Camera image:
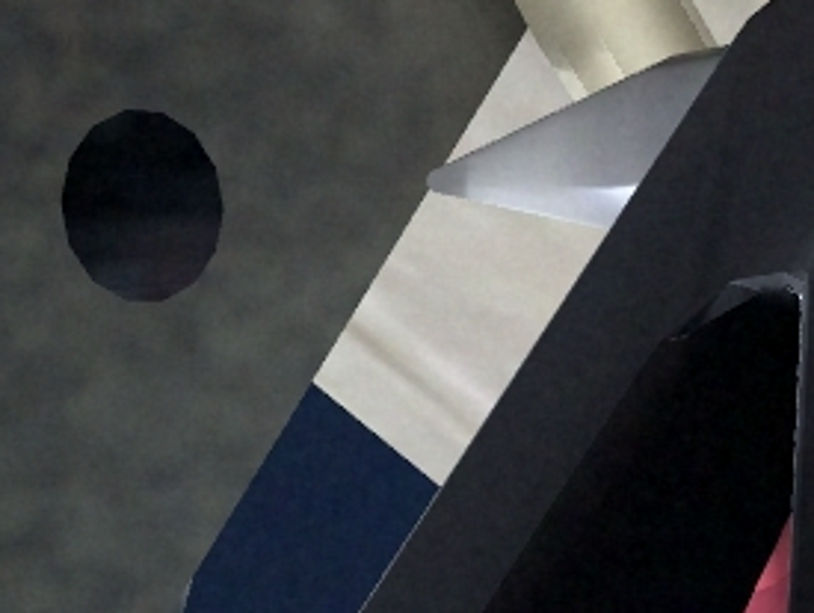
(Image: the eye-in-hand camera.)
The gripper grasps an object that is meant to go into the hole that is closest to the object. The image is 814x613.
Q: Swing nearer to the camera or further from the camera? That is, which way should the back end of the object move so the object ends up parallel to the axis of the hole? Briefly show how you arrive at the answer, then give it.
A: Leading end at (437, 181)
10 mm back along its center line: (556, 166)
If it were straight, that would be at (604, 162)
The difference has a component of 42.4 px nearer to the camera
At about 17.05 px/mm, that's 42.4 / 17.05 = 2.5 mm
Its back end leans asin(2.5 / 10) = 14° that way, so its leading end points further from the camera
Answer: further

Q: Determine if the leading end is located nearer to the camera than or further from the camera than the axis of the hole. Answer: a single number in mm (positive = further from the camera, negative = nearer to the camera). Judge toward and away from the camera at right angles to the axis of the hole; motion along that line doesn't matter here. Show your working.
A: Leading end at (437, 181), hole at (144, 205)
Gap along the axis ≈ 13.3 mm
Pushed straight in, it lands at (239, 202)
Its miss has a component of 94.8 px further from the camera
Scale that way ≈ 17.87 px/mm
Offset = 94.8 / 17.87 = 5.3 mm
Answer: 5.3

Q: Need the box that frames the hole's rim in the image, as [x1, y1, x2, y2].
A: [62, 110, 221, 301]

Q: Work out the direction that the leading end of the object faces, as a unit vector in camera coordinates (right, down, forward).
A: [-0.63, 0.09, 0.77]
